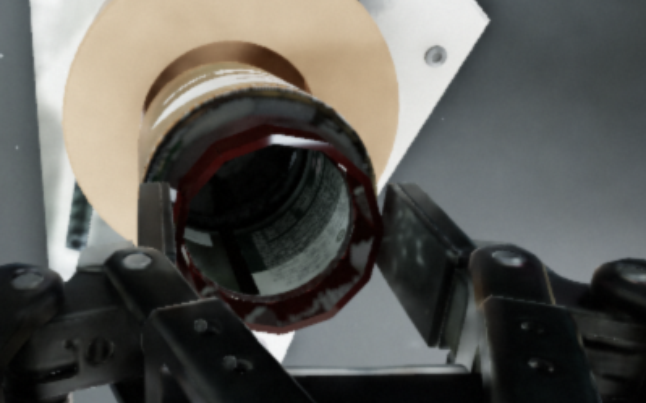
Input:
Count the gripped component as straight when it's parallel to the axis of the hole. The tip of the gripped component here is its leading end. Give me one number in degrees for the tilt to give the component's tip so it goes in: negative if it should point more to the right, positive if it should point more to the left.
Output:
-5.8°
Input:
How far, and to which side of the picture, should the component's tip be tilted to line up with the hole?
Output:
5.8° to the right
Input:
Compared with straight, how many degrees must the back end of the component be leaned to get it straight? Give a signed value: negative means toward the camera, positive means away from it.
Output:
+10.5°
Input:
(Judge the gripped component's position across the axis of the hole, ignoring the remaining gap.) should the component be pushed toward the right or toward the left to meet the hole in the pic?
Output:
toward the right
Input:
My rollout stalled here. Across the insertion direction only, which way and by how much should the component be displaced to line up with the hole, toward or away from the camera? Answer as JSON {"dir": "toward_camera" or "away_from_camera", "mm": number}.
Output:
{"dir": "toward_camera", "mm": 4}
